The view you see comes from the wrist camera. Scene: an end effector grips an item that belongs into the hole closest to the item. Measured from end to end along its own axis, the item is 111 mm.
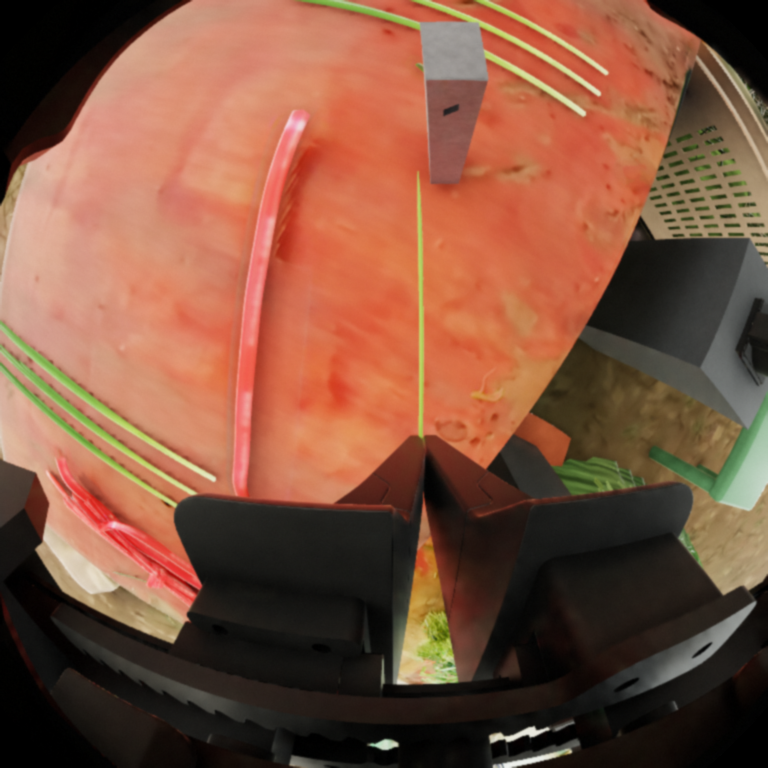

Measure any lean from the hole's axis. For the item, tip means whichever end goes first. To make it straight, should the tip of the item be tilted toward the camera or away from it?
The tip should be tilted 8° toward the camera.
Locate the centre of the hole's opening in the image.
(451, 110)
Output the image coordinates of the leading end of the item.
(418, 170)
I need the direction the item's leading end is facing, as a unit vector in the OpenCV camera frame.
[-0.01, -0.98, -0.18]
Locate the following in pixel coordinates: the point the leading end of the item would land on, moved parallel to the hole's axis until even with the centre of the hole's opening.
(414, 108)
